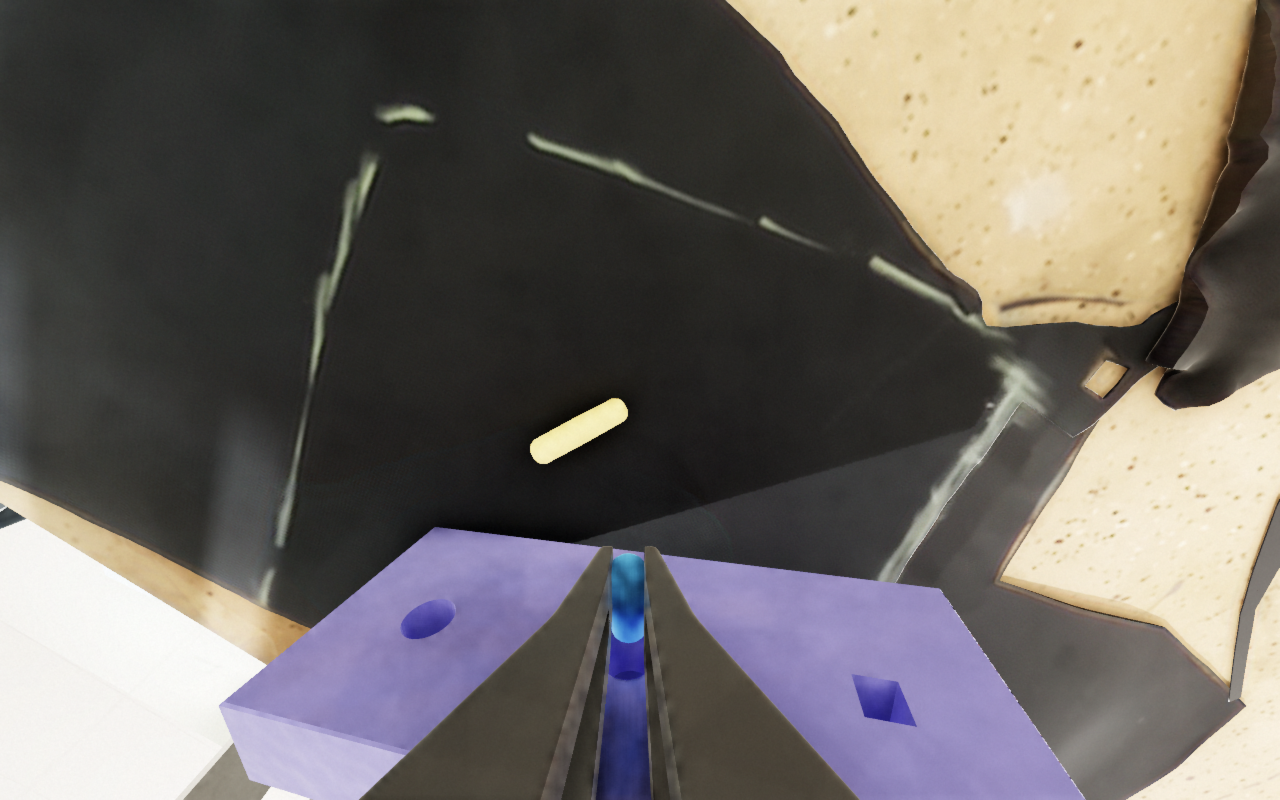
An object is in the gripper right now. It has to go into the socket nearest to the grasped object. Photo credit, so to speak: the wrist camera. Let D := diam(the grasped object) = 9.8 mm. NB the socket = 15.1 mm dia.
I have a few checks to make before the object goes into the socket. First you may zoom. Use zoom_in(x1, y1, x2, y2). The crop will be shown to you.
zoom_in(480, 490, 730, 740)
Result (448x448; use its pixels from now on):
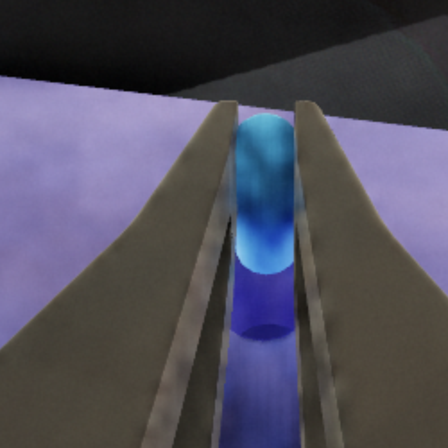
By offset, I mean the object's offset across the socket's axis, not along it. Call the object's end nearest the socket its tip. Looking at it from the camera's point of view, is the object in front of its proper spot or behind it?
behind
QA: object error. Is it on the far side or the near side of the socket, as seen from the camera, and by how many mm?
Far side, 4 mm
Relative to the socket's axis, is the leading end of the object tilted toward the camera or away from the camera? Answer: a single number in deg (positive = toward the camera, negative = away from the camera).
-8.7
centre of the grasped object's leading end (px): [267, 250]
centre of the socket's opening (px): [265, 292]
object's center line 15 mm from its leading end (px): [265, 182]
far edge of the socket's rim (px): [263, 250]
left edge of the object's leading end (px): [236, 252]
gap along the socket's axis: 4 mm
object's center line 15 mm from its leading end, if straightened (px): [265, 169]
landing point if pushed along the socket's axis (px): [268, 270]
